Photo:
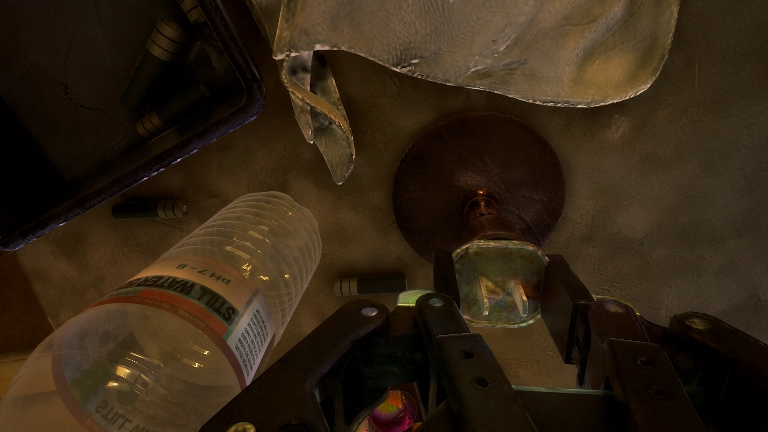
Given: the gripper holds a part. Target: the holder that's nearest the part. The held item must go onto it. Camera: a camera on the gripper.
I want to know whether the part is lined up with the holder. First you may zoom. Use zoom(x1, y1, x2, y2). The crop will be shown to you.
zoom(400, 180, 580, 360)
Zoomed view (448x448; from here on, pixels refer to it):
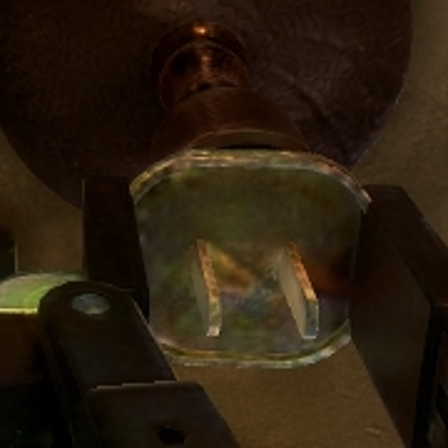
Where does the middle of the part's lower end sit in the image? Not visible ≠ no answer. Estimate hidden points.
(240, 255)
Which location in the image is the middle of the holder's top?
(245, 222)
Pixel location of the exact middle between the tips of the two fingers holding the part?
(235, 239)
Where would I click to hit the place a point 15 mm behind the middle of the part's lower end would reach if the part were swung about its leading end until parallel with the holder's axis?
(255, 308)
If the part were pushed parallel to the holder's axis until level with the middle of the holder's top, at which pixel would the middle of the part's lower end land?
(234, 234)
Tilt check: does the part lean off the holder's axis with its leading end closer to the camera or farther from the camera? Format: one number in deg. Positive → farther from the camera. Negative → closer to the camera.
-0.7
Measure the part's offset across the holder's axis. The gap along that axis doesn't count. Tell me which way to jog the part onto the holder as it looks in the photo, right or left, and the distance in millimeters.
Right, 2 millimeters
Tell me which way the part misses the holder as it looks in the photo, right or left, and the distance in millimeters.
Left, 2 millimeters
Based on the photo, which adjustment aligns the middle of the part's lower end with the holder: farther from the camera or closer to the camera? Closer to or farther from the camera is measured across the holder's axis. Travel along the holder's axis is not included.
closer
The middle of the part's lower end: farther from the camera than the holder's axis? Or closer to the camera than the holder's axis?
farther
